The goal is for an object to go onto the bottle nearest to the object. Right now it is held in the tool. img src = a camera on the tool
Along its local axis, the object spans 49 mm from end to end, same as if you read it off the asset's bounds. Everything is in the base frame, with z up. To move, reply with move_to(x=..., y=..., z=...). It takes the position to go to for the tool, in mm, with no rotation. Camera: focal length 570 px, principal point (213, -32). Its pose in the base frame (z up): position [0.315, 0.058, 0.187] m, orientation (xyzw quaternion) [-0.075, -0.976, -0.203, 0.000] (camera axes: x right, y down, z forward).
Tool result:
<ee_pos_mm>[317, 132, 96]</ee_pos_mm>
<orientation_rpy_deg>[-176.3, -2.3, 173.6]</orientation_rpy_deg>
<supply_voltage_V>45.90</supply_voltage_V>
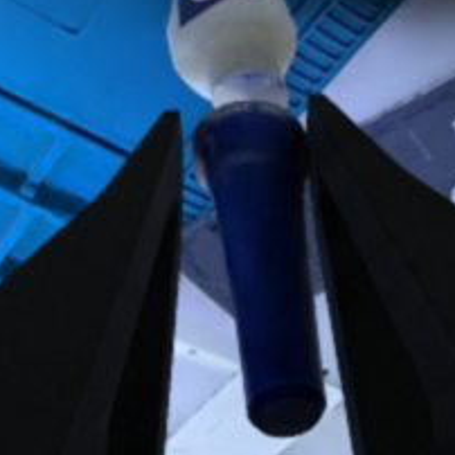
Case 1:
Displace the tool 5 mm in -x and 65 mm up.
move_to(x=312, y=132, z=161)
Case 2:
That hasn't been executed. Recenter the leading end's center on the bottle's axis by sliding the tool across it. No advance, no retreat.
move_to(x=315, y=137, z=96)
